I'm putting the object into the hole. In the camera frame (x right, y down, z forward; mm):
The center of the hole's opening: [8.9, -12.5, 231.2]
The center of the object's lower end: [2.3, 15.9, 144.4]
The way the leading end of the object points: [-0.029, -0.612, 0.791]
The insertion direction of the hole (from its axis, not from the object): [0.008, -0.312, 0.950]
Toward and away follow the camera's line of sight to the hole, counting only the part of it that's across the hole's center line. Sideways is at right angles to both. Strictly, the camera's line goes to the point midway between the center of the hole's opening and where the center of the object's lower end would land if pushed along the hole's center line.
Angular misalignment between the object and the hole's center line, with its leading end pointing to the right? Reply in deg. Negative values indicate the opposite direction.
-1
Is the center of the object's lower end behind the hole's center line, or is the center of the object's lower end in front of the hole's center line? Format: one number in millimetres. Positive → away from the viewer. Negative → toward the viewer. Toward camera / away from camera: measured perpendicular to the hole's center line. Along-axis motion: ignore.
-1
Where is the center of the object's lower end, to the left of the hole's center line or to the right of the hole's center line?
Left
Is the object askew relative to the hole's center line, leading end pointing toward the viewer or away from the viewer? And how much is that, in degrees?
Toward, 20 deg
